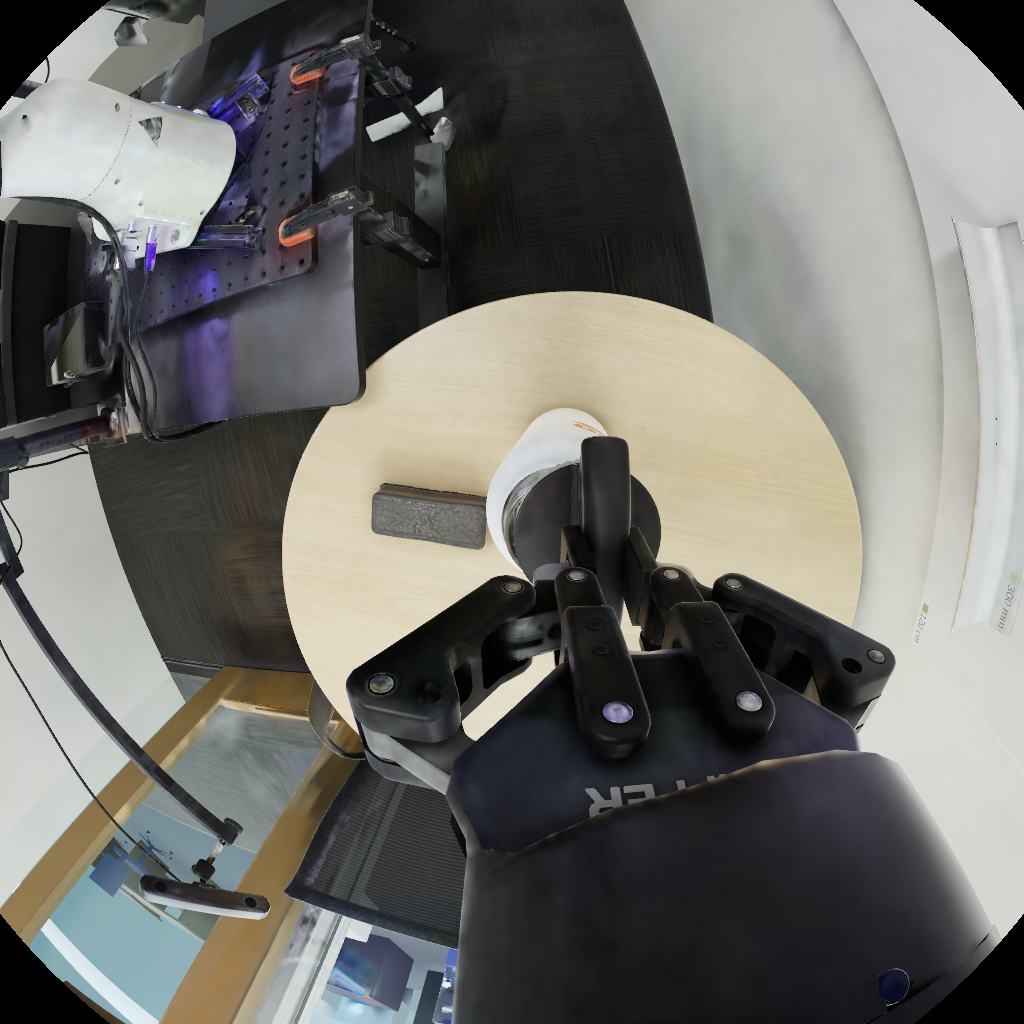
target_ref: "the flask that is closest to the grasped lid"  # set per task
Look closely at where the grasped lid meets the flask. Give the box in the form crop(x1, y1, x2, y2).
crop(430, 390, 670, 630)
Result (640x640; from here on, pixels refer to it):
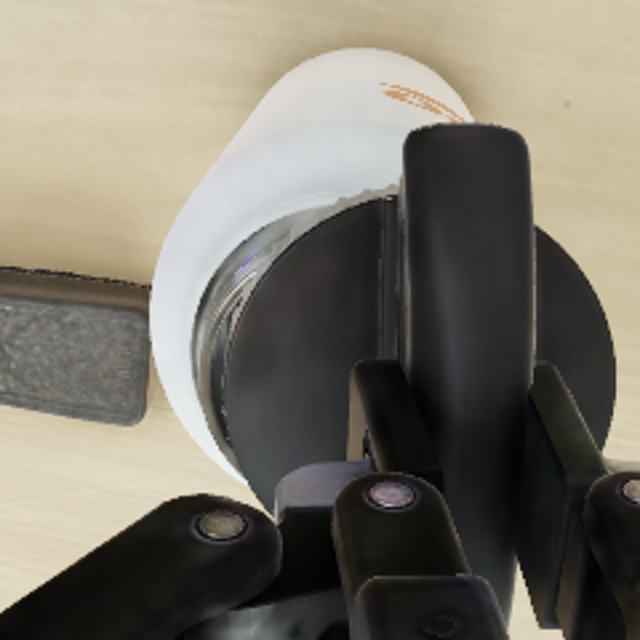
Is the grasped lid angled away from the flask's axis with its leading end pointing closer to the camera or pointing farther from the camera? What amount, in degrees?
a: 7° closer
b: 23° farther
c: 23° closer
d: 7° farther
d
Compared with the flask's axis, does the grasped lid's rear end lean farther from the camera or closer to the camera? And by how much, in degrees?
Closer, 7°
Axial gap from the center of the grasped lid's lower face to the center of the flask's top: 6 mm
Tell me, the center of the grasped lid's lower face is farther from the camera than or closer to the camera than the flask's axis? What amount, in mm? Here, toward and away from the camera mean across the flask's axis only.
Closer, 6 mm
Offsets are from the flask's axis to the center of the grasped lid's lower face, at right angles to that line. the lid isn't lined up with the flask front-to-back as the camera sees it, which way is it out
forward, toward the camera
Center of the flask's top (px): (346,386)
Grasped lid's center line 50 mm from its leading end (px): (451,445)
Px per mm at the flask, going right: 5.2
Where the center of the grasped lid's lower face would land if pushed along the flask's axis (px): (409,356)
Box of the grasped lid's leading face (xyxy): [225, 182, 588, 540]
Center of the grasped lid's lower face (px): (410,367)
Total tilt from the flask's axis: 9°
